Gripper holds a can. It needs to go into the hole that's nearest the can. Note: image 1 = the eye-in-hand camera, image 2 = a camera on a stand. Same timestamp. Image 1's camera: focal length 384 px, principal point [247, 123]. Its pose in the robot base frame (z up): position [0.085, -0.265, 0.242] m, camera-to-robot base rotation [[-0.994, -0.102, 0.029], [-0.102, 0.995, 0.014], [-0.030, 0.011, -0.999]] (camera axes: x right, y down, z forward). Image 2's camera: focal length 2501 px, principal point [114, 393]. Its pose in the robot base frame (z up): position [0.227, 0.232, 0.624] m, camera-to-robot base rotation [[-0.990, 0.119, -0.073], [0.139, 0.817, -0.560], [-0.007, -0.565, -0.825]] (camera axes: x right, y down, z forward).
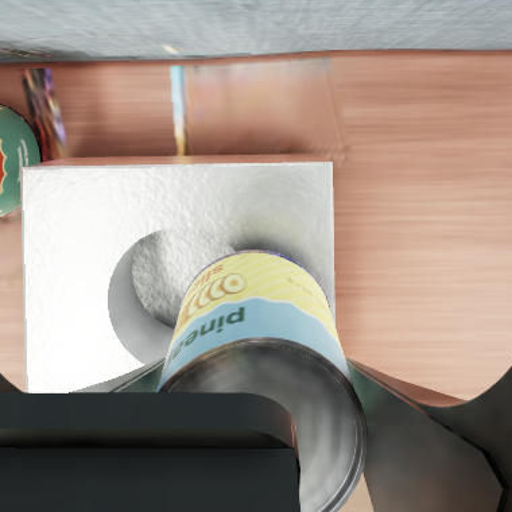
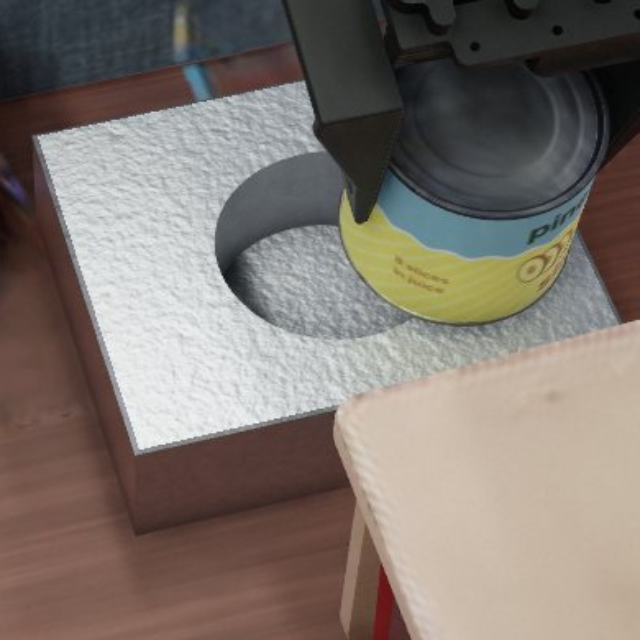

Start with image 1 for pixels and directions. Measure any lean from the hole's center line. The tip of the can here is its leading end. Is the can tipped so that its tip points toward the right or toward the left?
Its tip points toward the left.
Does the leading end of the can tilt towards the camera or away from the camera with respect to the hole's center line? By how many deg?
7 degrees towards
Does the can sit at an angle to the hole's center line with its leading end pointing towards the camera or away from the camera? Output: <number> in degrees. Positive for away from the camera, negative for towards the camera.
-7
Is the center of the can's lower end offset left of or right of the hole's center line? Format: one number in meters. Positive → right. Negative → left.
0.0334
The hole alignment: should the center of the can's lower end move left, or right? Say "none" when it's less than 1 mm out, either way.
Left
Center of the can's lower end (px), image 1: [255, 321]
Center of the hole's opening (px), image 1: [180, 300]
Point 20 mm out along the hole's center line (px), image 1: [170, 324]
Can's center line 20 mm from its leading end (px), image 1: [254, 355]
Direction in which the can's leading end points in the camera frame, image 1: [0.02, -0.14, 0.99]
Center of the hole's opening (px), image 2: [332, 242]
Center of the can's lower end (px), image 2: [453, 224]
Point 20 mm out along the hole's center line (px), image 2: [336, 197]
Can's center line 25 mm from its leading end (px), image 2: [467, 176]
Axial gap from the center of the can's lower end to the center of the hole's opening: 0.0051 m
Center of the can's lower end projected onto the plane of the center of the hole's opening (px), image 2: [452, 236]
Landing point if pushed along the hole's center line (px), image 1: [255, 315]
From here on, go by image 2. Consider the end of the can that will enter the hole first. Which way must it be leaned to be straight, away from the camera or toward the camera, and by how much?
Toward the camera, 6°
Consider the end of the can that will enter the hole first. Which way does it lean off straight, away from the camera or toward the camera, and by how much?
Away from the camera, 6°
